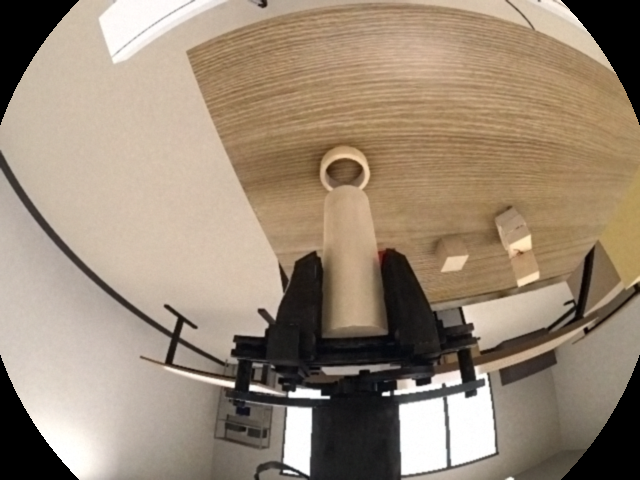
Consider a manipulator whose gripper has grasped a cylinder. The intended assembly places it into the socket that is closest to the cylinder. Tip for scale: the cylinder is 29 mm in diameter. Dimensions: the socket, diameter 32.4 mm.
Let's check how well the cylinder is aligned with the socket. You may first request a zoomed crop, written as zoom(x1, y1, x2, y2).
zoom(210, 150, 470, 410)
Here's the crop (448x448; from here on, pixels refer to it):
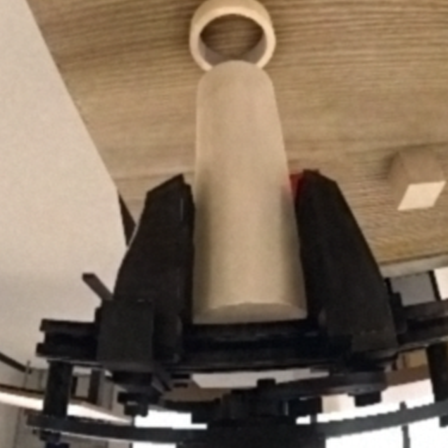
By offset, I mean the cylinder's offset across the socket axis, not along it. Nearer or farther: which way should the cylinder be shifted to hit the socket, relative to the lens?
Farther
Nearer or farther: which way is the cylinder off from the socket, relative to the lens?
Nearer
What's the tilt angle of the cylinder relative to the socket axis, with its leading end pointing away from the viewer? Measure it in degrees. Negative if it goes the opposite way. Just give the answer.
1
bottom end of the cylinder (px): (235, 91)
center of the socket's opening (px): (232, 44)
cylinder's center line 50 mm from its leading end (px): (243, 195)
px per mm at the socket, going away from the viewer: 1.8
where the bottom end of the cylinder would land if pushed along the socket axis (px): (230, 34)
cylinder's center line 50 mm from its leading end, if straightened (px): (241, 197)
